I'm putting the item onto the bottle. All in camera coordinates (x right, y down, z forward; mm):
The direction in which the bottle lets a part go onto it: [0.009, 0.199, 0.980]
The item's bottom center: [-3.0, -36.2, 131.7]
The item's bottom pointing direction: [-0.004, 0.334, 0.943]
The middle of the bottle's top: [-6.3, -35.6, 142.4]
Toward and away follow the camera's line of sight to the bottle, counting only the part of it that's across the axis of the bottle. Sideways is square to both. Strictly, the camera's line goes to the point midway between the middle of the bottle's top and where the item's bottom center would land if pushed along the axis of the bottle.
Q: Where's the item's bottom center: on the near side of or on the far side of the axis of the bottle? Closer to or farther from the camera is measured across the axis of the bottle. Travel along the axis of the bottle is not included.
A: Near side

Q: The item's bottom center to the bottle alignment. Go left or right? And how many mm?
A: Left, 3.3 mm

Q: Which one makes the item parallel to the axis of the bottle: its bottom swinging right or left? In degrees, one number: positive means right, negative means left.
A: 1

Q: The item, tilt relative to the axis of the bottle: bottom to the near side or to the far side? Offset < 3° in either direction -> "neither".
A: Near side
